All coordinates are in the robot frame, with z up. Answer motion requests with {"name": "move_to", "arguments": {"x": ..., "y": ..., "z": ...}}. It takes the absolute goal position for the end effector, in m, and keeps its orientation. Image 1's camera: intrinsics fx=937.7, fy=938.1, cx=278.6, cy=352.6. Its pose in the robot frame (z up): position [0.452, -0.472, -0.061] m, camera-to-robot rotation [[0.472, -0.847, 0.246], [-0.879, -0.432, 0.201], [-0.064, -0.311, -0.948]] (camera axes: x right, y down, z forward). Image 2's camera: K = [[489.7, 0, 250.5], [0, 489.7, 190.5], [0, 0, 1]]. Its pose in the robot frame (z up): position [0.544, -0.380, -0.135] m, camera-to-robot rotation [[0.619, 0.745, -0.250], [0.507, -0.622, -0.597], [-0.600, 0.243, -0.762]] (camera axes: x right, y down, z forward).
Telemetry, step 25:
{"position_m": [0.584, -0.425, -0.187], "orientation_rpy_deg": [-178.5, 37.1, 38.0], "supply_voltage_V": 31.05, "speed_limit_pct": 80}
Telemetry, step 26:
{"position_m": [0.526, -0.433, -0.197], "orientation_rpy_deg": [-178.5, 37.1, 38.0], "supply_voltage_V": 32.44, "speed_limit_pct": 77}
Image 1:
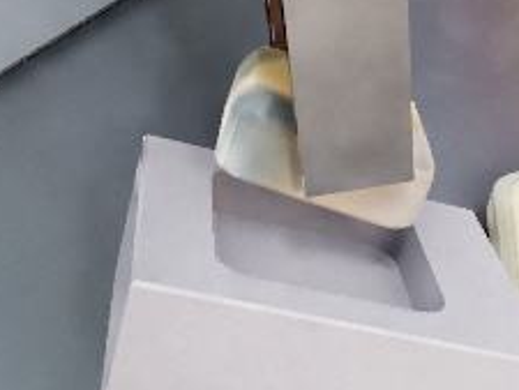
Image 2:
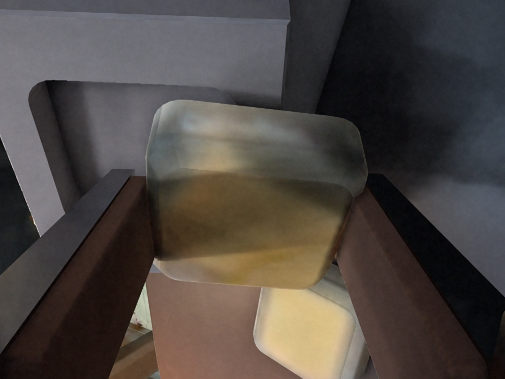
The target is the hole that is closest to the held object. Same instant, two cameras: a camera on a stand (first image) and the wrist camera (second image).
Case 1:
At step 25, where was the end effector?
[0.584, -0.425, -0.187]
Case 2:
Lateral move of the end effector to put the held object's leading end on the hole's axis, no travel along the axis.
{"name": "move_to", "arguments": {"x": 0.513, "y": -0.443, "z": -0.185}}
